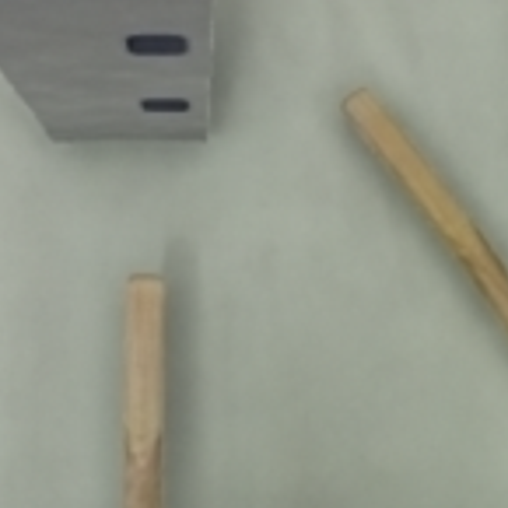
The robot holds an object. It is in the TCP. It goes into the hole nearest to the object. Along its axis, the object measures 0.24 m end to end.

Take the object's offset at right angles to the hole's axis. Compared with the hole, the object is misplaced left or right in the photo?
Left
